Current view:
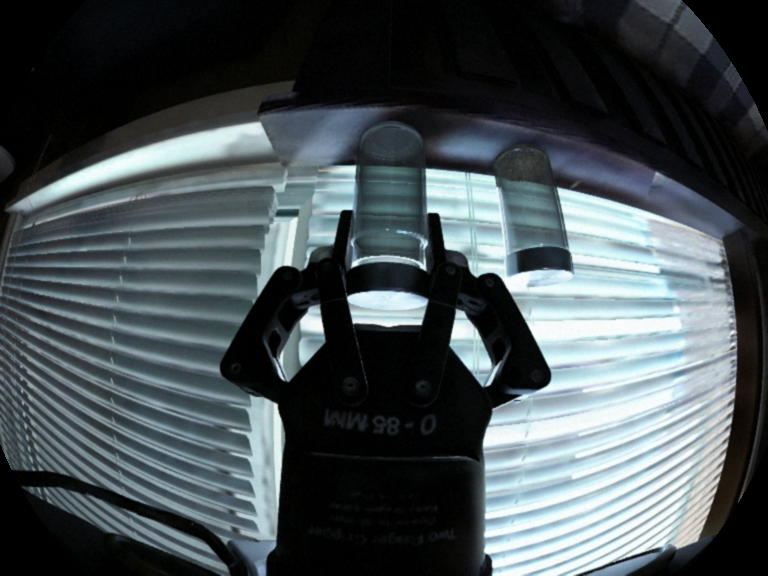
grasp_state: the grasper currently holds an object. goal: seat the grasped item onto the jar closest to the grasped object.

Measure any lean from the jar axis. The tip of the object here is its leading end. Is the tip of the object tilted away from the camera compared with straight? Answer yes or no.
yes

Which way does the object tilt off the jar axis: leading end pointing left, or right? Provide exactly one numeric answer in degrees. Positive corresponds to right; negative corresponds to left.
0

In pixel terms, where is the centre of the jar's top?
(387,267)

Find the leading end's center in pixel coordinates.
(388,276)

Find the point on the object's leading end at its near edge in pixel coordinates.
(388,261)

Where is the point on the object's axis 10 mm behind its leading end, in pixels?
(387,294)

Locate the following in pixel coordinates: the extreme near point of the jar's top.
(388,255)

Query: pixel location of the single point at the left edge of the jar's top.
(351,266)

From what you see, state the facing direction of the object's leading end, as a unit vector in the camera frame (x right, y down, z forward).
[0.04, -0.96, 0.27]

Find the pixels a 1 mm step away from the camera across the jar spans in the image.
0.5

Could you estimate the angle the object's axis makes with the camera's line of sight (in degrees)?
72 deg

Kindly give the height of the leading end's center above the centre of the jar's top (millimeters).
5.1 mm

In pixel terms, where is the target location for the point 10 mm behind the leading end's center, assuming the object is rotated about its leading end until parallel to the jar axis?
(387,295)

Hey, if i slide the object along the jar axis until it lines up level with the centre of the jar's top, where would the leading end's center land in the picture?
(388,267)

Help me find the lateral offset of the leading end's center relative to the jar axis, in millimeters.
1.0 mm
